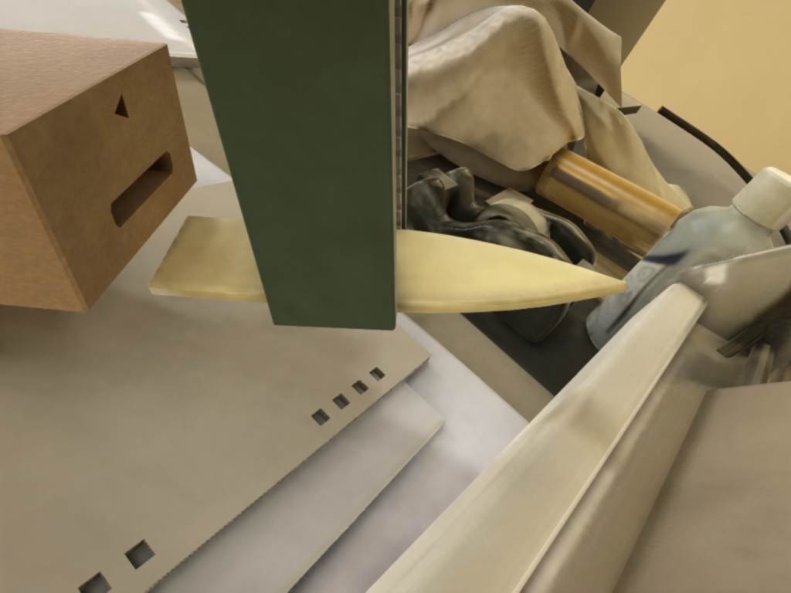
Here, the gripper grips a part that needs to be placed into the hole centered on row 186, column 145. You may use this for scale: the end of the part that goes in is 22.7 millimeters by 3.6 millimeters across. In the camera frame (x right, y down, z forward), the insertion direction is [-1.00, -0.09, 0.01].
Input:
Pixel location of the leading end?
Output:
(169, 252)
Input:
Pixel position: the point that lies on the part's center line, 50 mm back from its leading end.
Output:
(396, 268)
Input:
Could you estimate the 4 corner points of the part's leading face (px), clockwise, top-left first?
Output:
(185, 213), (189, 225), (151, 296), (145, 284)
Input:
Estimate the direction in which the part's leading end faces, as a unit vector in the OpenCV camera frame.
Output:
[-1.00, -0.07, 0.03]
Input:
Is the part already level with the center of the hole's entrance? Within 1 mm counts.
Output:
Yes
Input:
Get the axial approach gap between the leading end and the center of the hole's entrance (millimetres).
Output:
0.5 mm
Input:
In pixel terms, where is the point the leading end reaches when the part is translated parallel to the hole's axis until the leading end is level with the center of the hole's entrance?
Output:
(167, 252)
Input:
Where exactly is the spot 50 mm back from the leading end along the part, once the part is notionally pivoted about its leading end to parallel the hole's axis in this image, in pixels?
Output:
(396, 273)
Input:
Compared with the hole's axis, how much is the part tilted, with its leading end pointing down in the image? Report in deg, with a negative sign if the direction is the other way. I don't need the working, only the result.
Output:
+1
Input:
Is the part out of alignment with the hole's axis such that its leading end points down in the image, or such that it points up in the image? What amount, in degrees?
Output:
Down, 1°
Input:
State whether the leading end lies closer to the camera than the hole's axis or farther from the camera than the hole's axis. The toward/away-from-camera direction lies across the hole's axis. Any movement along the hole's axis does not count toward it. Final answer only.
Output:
Farther
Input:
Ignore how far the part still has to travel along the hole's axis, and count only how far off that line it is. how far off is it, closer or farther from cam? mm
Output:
farther, 9.8 mm
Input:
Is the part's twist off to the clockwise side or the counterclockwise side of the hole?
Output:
counterclockwise
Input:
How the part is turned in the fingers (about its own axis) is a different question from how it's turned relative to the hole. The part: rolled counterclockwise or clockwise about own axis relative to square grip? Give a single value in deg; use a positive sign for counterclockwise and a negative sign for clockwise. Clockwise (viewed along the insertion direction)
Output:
+9
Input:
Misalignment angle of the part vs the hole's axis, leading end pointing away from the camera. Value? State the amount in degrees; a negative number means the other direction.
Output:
+1
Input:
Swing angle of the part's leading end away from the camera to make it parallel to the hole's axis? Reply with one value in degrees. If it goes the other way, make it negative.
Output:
-1
